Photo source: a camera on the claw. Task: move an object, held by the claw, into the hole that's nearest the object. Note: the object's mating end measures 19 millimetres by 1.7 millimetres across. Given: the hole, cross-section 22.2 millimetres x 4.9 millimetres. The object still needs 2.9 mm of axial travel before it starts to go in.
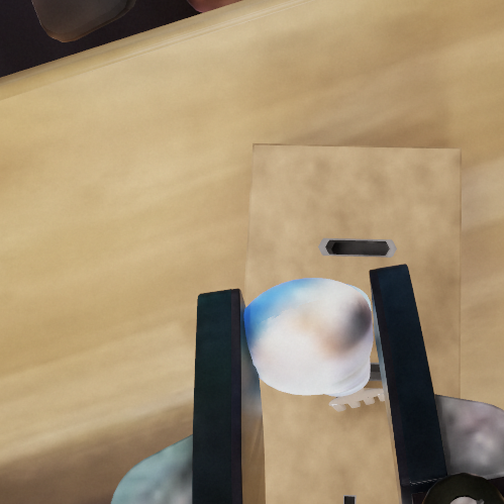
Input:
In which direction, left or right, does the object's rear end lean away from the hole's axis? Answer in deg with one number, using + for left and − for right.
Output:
1

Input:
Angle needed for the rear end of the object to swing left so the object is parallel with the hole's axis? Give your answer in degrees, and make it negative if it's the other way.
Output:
-1

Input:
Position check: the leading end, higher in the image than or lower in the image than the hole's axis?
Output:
Lower

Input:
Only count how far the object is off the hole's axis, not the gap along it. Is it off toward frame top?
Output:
No

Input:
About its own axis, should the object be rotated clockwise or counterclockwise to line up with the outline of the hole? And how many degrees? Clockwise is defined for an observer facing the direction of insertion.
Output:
Clockwise, 14 deg

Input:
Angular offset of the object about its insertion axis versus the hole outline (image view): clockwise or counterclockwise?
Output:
counterclockwise

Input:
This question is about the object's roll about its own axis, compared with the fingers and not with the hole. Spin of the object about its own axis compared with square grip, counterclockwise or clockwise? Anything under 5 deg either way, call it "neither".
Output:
neither

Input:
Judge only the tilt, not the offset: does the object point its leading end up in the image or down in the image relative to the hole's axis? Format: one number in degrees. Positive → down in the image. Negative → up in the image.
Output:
14

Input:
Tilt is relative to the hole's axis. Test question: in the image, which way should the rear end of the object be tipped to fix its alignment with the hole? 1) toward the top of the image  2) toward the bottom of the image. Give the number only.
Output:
2

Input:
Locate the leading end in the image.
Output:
(363, 403)

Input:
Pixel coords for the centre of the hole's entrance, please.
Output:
(353, 371)

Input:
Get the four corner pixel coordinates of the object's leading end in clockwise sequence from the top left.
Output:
(336, 407), (388, 394), (389, 399), (337, 412)

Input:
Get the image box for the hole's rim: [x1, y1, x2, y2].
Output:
[320, 362, 386, 379]

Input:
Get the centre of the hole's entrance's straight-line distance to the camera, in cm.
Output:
27.4 cm

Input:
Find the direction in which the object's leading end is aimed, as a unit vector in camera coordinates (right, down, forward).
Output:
[0.04, 0.43, 0.90]

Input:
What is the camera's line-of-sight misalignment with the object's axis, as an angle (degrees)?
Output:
7 deg

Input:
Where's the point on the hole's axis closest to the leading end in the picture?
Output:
(352, 372)

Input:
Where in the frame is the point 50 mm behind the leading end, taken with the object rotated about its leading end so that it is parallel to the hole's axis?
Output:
(351, 433)

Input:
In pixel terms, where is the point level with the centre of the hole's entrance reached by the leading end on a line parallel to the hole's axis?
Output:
(363, 402)
